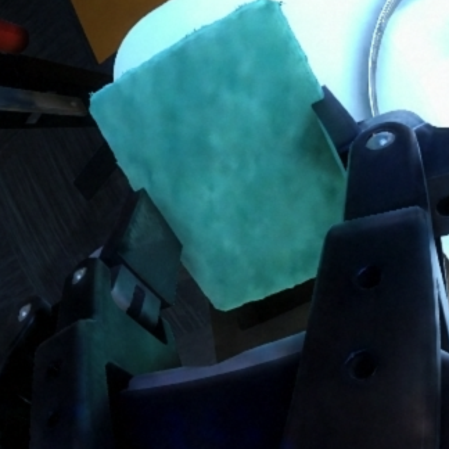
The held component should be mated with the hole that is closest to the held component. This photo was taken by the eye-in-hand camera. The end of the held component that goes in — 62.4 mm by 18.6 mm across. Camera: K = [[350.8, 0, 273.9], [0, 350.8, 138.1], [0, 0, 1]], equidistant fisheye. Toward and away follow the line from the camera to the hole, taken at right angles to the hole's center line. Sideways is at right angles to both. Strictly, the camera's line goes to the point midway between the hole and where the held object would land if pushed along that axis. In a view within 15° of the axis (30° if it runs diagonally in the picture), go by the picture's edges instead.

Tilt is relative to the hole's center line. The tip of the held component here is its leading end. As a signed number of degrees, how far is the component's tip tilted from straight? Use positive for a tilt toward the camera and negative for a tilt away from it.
+17°
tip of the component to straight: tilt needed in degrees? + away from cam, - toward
+17°
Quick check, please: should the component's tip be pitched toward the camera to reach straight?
No
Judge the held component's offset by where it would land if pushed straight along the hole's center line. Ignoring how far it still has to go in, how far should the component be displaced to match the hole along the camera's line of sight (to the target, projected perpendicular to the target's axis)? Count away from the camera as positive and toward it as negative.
+4 mm
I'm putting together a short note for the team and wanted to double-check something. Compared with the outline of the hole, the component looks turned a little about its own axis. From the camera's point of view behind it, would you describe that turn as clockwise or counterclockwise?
Clockwise
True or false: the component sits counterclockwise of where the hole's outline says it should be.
False.
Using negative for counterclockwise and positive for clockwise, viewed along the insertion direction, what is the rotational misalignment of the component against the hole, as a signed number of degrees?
+3°
